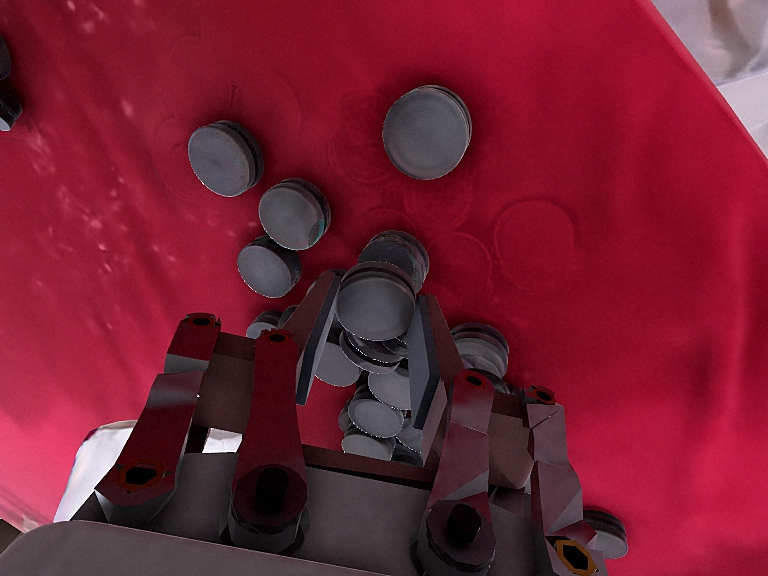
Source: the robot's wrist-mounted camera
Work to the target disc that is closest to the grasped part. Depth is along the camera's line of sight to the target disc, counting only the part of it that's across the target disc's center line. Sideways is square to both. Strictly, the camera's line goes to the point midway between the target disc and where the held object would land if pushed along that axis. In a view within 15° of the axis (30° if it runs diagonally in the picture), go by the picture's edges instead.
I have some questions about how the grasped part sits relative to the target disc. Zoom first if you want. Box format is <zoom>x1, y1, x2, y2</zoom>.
<zoom>300, 190, 470, 360</zoom>
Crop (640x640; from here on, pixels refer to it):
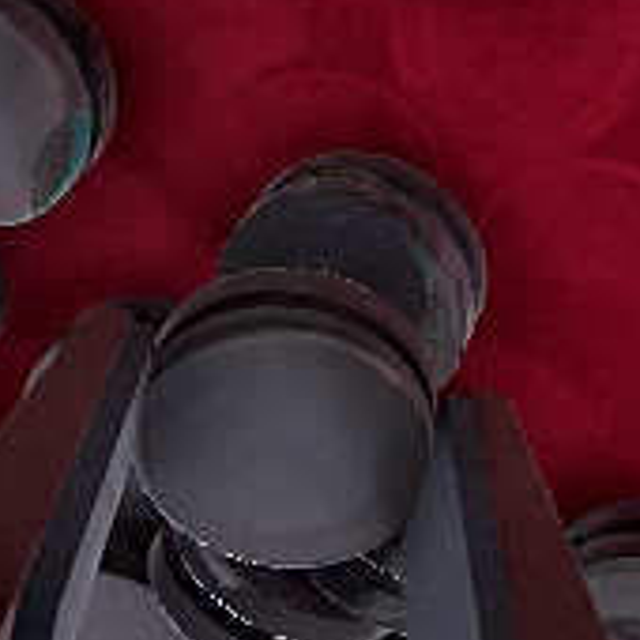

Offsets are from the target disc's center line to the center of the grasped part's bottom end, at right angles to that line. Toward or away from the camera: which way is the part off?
Toward the camera

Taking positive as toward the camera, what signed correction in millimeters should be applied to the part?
-2.3 mm

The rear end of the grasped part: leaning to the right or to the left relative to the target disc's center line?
Right

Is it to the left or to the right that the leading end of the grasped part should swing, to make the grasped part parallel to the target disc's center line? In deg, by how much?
12.1° right

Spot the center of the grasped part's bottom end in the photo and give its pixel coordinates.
(292, 386)

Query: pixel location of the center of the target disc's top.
(337, 311)

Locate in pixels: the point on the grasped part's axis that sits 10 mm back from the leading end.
(282, 441)

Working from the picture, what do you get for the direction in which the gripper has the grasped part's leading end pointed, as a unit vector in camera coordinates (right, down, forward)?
[0.10, -0.59, 0.80]

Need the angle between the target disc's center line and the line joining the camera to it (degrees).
35.6

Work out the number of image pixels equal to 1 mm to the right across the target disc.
7.9

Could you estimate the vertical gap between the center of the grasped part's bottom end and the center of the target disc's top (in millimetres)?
20.6

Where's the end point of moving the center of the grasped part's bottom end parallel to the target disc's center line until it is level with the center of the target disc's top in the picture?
(344, 298)
